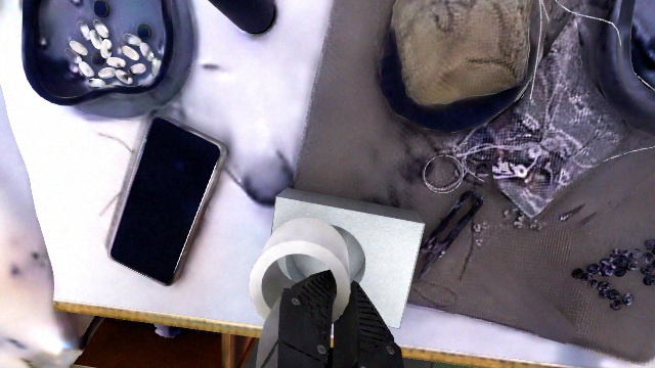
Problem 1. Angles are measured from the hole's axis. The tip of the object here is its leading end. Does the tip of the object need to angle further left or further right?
Further right

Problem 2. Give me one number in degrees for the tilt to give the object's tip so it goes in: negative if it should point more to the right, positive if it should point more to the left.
-4°

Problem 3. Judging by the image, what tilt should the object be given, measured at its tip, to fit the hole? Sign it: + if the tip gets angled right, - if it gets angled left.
4°

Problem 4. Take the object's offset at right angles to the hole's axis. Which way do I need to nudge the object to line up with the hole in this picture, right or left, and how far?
Right, 15.6 mm

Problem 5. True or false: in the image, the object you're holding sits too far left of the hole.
True

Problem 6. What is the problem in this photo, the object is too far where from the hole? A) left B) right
A

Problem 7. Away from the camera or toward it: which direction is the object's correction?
Away from the camera.

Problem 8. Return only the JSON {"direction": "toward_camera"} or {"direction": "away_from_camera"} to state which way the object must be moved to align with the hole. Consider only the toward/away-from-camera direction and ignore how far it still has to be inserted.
{"direction": "away_from_camera"}
